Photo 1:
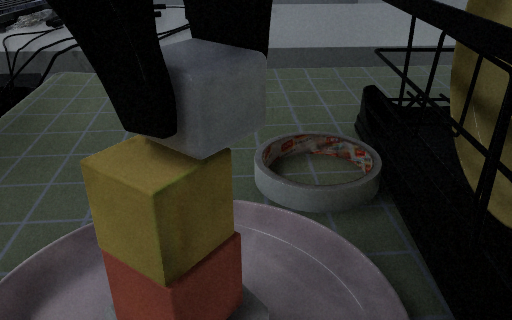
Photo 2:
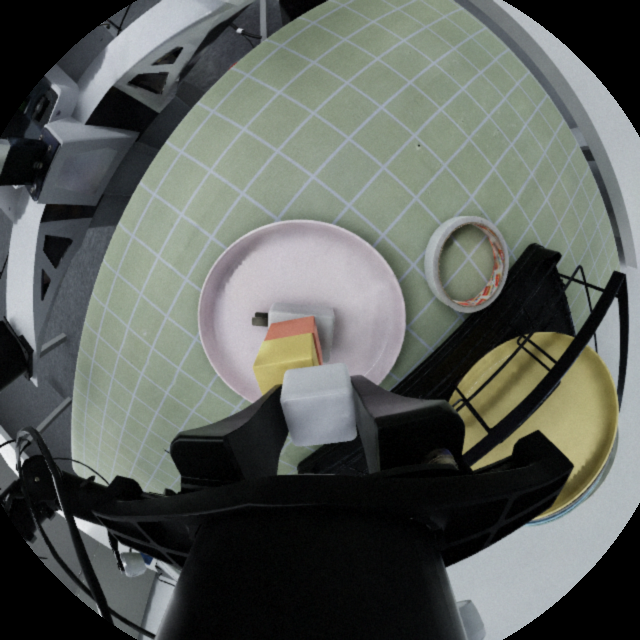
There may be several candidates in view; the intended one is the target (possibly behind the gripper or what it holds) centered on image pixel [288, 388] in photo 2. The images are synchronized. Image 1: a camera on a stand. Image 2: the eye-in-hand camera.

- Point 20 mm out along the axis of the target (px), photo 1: [149, 93]
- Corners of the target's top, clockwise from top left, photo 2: [251, 367], [312, 357], [323, 406], [268, 414]
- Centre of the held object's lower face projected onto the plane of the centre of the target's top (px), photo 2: [319, 387]
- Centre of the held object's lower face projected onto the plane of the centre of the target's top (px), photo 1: [200, 137]
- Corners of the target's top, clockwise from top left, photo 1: [77, 159], [159, 123], [232, 147], [153, 194]
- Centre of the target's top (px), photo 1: [156, 153]
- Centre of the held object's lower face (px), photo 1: [199, 131]
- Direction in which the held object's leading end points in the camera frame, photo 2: [-0.03, -0.36, 0.93]

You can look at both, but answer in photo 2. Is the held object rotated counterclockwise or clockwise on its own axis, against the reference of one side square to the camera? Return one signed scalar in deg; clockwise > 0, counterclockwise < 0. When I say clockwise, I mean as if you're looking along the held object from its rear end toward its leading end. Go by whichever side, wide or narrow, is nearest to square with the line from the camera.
-6
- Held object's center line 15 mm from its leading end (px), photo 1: [196, 89]

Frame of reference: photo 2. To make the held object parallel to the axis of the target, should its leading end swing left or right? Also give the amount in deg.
0°

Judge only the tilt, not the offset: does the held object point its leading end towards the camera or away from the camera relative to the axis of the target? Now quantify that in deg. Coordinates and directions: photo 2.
1° towards

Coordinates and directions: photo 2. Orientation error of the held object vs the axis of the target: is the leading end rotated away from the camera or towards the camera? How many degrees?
1° towards
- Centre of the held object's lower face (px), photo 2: [319, 389]

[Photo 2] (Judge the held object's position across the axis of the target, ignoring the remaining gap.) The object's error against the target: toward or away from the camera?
Toward

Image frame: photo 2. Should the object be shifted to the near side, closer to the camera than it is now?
No
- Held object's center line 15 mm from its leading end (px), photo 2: [320, 407]

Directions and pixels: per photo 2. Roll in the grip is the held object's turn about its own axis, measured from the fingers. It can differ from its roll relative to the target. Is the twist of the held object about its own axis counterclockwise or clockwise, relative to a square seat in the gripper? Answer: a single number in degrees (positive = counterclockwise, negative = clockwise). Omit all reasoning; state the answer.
-1

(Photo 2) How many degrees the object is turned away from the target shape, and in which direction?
3° clockwise

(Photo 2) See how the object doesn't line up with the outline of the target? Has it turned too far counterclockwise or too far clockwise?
clockwise
